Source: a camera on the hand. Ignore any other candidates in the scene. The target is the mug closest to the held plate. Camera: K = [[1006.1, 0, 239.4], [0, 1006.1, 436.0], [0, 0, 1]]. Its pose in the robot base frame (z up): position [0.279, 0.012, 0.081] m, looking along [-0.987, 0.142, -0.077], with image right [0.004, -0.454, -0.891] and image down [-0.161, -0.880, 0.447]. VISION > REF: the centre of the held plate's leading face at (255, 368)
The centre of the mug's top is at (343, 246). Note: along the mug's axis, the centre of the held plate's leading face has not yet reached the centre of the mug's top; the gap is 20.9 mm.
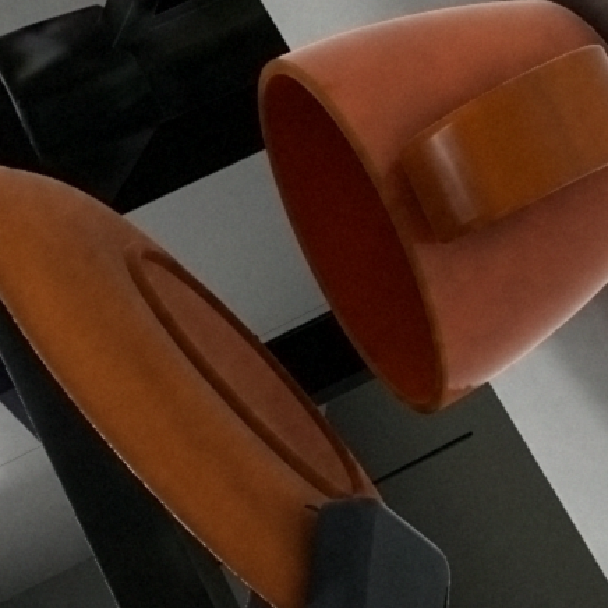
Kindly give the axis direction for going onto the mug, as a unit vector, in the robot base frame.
[0.00, 0.00, -1.00]
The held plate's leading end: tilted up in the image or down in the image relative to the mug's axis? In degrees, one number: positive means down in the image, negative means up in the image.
-16.1
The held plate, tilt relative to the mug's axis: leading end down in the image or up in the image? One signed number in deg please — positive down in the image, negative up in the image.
-16.1
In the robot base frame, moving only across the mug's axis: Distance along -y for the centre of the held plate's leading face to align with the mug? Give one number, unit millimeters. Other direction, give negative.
-11.2
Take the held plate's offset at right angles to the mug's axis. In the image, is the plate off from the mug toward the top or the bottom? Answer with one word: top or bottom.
bottom
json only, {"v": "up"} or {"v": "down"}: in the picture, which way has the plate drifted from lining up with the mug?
{"v": "down"}
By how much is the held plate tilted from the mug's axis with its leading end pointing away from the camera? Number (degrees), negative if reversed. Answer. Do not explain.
-15.5
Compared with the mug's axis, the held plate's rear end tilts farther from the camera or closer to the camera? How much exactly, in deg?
farther, 15.5 degrees
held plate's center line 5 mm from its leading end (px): (231, 390)
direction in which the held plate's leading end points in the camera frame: [0.73, -0.65, -0.21]
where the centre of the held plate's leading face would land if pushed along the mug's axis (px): (377, 308)
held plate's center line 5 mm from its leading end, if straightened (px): (226, 383)
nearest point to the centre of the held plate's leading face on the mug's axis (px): (222, 305)
